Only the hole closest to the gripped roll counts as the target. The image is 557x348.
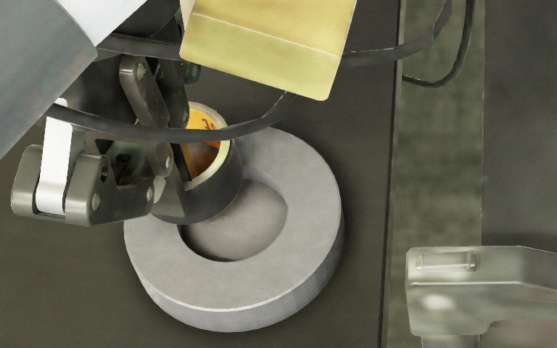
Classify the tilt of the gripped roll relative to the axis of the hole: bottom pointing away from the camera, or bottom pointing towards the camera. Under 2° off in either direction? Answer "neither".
neither
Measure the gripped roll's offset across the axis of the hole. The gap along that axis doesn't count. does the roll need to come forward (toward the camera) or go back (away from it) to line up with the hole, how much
forward, 22.3 mm
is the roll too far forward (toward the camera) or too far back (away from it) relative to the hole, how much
too far back, 22.3 mm
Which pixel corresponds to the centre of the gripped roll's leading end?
(190, 178)
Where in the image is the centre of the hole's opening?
(231, 212)
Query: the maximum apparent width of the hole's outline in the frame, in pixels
113
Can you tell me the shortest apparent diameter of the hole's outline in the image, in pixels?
95
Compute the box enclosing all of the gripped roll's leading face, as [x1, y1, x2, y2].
[137, 135, 243, 225]
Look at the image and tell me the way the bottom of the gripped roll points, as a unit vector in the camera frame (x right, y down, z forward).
[0.16, 0.56, 0.81]
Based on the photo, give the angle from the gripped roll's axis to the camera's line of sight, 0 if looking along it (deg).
37
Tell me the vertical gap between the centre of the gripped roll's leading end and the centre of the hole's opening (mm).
1.5
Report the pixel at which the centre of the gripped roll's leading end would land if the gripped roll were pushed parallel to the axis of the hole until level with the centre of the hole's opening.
(190, 180)
